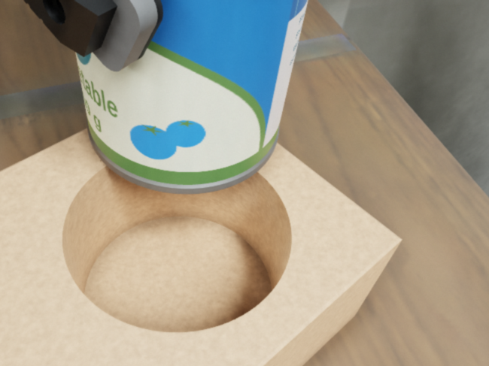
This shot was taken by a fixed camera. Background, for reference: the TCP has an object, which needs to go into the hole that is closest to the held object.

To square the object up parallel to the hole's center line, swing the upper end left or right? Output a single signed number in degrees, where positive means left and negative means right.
+1

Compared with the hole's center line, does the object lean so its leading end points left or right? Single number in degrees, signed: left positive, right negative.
+1

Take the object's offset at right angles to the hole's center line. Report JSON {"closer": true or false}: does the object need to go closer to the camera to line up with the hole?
{"closer": true}

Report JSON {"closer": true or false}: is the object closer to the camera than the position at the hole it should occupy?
{"closer": false}
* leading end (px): (184, 121)
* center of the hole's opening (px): (179, 226)
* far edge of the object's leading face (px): (184, 63)
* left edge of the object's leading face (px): (88, 119)
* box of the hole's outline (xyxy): [62, 146, 291, 331]
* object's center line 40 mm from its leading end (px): (187, 16)
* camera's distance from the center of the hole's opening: 14.8 cm
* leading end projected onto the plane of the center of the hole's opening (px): (184, 123)
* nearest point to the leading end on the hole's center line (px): (179, 224)
